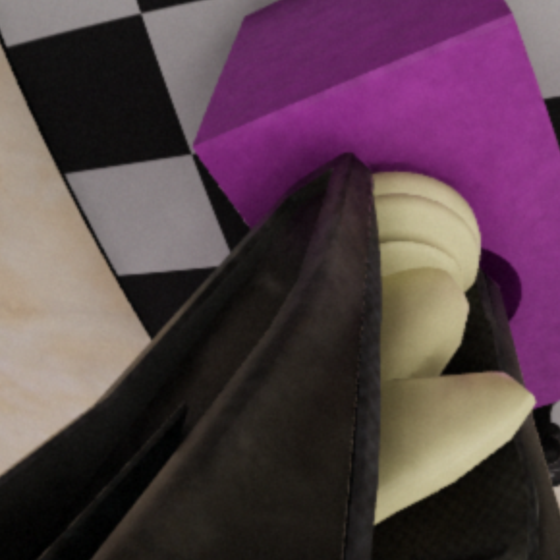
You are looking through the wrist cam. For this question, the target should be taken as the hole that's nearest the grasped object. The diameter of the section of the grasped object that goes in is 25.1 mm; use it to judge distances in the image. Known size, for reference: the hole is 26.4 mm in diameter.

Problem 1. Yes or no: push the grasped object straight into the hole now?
No. Shift the grasped object 7 mm to the right and 17 mm away from the viewer. Then guide it straight in.
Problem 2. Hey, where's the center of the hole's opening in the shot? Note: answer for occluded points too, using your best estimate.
(442,303)
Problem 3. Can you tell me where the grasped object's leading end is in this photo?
(390,241)
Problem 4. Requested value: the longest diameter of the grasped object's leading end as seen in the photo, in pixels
175 px
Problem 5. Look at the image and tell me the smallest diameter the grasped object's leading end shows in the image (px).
134 px
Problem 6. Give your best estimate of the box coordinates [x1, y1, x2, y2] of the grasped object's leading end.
[302, 169, 477, 302]
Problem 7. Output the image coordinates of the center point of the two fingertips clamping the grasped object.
(350,271)
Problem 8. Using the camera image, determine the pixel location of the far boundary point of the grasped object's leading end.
(398,302)
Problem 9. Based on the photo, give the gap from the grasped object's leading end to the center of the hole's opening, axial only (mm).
3 mm
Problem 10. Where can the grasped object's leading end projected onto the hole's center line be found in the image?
(444,315)
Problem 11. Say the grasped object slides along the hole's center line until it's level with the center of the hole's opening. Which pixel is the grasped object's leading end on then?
(389,230)
